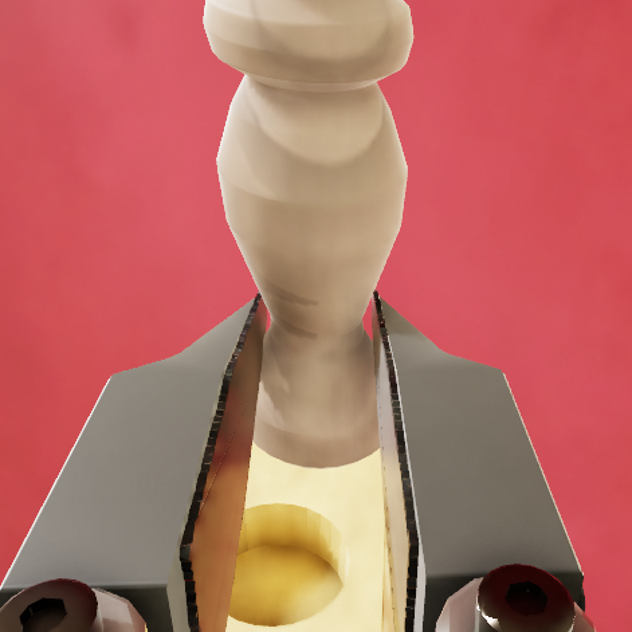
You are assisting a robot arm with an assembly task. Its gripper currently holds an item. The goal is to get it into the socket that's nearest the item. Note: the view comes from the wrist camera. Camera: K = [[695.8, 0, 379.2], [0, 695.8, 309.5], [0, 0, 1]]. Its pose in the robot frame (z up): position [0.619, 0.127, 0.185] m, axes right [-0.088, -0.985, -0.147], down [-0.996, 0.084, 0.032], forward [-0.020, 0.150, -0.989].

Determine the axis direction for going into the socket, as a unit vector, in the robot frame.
[-0.79, 0.23, -0.56]

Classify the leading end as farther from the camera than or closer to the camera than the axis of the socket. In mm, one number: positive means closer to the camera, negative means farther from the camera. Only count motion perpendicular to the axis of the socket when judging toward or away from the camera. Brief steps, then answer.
Leading end at [319, 423], socket at [275, 559]
Gap along the axis ≈ 28.4 mm
Pushed straight in, it lands at [316, 531]
Its miss has a component of 26.9 px farther from the camera
Scale that way ≈ 4.91 px/mm
Offset = 26.9 / 4.91 = 5.5 mm
Answer: -5.5

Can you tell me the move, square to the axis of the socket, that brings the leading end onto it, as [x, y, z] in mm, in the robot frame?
[-2.7, 6.1, 6.2]

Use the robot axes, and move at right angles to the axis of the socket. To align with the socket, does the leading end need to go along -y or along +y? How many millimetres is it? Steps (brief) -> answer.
Move right ≈ -7.3 mm, along [-0.09, -0.96, -0.27]
Move farther from the camera ≈ -5.5 mm, along [0.60, 0.16, -0.78]
y: -7.3 × -0.96 + -5.5 × 0.16 = 6.1 mm
Answer: +y, 6.1 mm

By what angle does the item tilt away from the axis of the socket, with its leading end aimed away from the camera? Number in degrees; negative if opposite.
0
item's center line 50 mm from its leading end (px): [330, 118]
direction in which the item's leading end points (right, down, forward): [-0.08, 0.80, 0.60]
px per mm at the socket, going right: 5.8
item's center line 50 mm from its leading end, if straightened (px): [327, 120]
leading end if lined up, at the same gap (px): [271, 451]
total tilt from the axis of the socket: 1°
